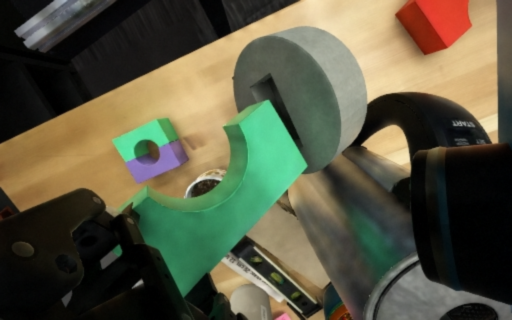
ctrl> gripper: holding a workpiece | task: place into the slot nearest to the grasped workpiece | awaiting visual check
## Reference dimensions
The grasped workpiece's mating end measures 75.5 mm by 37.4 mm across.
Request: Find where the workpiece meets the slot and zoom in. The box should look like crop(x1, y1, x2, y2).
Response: crop(130, 0, 440, 310)
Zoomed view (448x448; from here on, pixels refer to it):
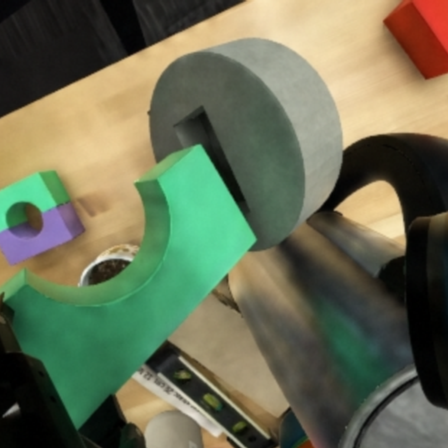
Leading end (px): [214, 195]
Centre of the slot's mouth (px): [210, 167]
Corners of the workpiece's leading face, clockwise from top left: [171, 152], [201, 142], [257, 239], [223, 235]
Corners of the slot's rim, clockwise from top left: [172, 126], [202, 103], [251, 212], [216, 217]
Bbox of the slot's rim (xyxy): [172, 103, 251, 217]
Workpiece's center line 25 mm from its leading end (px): [189, 218]
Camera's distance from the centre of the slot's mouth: 20.3 cm
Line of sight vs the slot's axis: 51°
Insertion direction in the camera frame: [0.74, -0.50, 0.46]
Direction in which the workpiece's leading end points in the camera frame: [0.69, -0.64, 0.34]
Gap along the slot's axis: 11.4 mm
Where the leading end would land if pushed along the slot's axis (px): [225, 188]
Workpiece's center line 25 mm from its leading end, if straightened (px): [187, 213]
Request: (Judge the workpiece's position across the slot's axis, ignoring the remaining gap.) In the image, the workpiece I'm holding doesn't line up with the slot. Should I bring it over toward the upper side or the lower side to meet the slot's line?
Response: upper
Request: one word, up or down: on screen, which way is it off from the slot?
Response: down
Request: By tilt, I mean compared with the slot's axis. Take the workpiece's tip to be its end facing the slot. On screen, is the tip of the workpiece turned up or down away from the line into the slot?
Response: up
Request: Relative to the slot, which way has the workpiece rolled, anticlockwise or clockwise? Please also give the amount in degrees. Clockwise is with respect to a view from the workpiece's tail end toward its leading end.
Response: Clockwise, 5°
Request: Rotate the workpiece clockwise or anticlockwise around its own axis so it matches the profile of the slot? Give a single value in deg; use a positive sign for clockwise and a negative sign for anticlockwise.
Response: -5
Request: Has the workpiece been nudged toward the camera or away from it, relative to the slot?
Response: Toward it
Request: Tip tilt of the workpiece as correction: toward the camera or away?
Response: As correction, the tip should be tilted 6° away from the camera.
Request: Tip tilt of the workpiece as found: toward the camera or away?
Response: As found, the tip is tilted 6° toward the camera.
